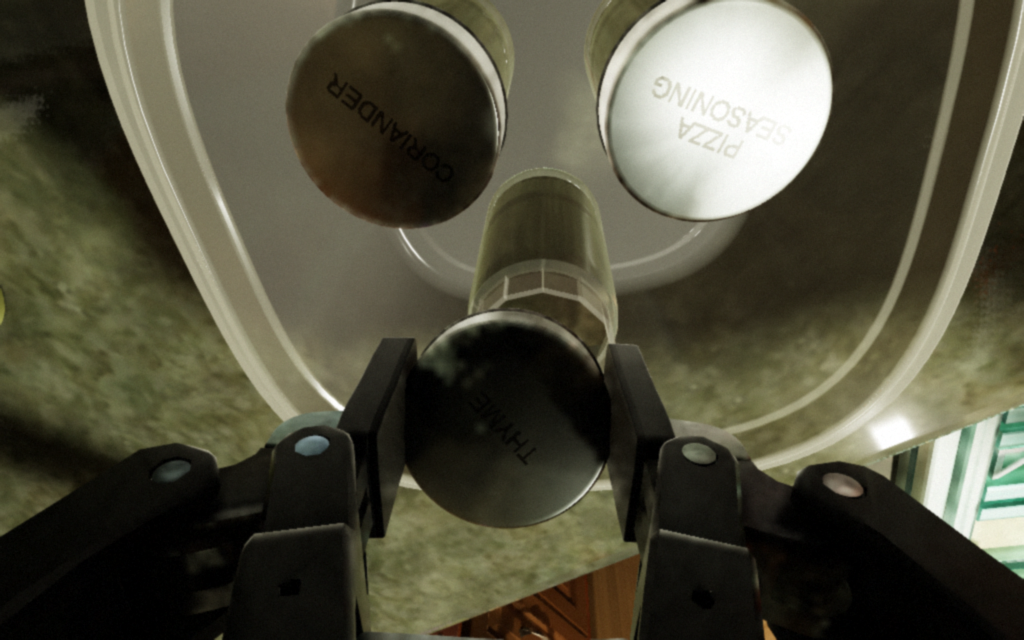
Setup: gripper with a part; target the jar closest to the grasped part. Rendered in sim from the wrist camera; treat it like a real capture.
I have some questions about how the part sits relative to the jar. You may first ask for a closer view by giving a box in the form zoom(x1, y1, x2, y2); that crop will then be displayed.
zoom(300, 190, 710, 600)
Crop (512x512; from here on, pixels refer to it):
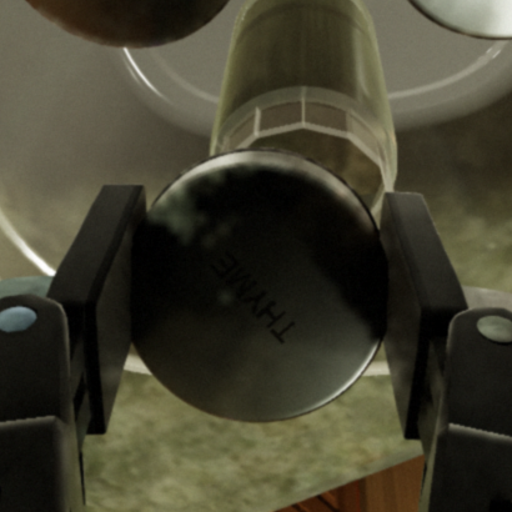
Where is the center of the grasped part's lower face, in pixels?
(259, 271)
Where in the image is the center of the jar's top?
(301, 202)
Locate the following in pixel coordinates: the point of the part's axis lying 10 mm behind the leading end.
(256, 288)
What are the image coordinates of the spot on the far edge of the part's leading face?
(254, 389)
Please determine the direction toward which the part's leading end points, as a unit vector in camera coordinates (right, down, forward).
[0.04, -0.14, 0.99]
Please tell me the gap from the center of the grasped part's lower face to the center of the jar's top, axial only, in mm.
22.5 mm
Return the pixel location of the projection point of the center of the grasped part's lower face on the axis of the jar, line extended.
(301, 277)
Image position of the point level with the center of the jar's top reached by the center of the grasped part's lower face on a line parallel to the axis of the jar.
(264, 197)
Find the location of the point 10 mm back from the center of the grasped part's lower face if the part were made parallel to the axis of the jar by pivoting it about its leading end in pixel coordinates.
(255, 311)
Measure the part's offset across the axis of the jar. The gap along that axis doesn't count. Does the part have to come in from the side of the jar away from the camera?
No
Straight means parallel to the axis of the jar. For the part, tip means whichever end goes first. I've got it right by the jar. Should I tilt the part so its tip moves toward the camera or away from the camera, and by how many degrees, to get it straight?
Tip toward the camera, 24.9°
